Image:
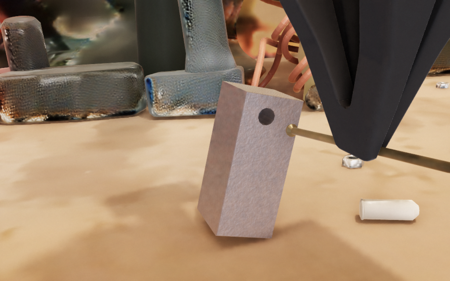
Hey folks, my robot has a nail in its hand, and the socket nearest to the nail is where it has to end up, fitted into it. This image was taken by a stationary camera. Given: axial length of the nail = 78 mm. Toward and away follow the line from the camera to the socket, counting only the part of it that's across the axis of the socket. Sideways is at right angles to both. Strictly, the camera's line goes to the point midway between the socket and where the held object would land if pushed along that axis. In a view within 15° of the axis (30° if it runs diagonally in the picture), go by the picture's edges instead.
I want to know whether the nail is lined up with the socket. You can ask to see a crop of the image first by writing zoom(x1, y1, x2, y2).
zoom(240, 80, 340, 180)
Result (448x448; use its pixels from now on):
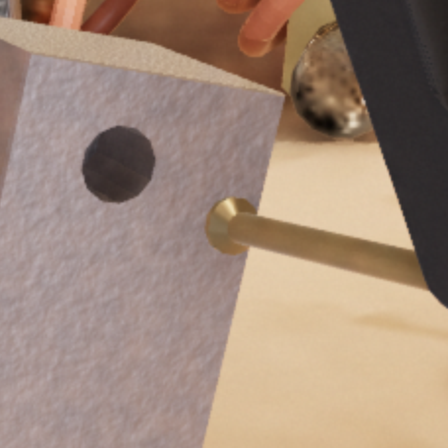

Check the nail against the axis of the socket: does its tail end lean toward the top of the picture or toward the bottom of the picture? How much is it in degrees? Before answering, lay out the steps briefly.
Leading end at [226, 224]
20 mm back along its center line: [369, 257]
If it were straight, that would be at [348, 289]
The difference has a component of 37.8 px toward the top of the picture
At about 13.83 px/mm, that's 37.8 / 13.83 = 2.7 mm
Its tail end leans asin(2.7 / 20) = 8° that way, so its leading end points toward the bottom of the picture
Answer: up, 8°

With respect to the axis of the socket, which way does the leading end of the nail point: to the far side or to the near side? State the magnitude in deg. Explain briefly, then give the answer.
Leading end at [226, 224]
20 mm back along its center line: [369, 257]
If it were straight, that would be at [348, 289]
The difference has a component of 5.4 px to the far side
At about 11.67 px/mm, that's 5.4 / 11.67 = 0.5 mm
Its tail end leans asin(0.5 / 20) = 1° that way, so its leading end points to the near side
Answer: near side, 1°

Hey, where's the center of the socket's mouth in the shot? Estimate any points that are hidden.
[118, 164]

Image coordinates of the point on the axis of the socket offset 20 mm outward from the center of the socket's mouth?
[215, 215]

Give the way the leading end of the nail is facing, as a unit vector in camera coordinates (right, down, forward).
[-0.40, -0.14, 0.91]

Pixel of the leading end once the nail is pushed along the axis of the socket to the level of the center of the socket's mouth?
[119, 167]
